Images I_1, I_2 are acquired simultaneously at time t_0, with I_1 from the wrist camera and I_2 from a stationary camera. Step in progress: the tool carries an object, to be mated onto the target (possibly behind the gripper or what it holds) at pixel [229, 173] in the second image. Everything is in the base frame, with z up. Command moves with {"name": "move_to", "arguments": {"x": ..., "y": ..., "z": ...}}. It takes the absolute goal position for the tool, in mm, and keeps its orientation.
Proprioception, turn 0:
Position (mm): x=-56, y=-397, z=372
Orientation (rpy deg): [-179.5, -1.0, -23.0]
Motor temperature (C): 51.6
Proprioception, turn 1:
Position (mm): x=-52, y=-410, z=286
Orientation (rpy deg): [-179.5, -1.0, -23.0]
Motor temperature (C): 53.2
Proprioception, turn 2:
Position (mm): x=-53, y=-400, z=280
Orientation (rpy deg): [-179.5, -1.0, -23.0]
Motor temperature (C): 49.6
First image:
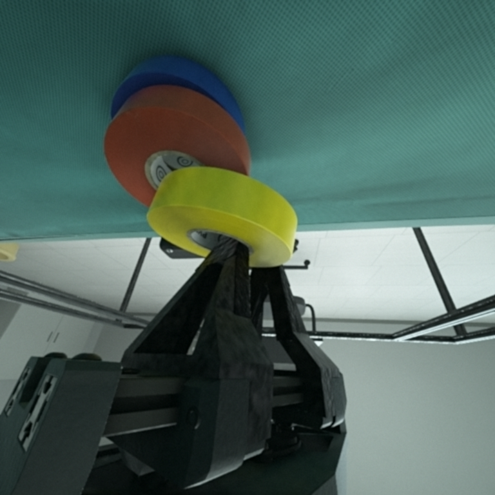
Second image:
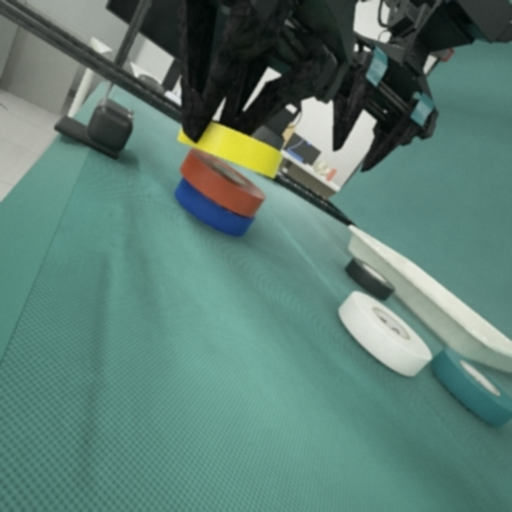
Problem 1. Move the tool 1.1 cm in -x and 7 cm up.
{"name": "move_to", "arguments": {"x": -64, "y": -400, "z": 350}}
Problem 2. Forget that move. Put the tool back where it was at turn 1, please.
{"name": "move_to", "arguments": {"x": -52, "y": -410, "z": 286}}
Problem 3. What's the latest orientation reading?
[-179.5, -1.0, -23.0]
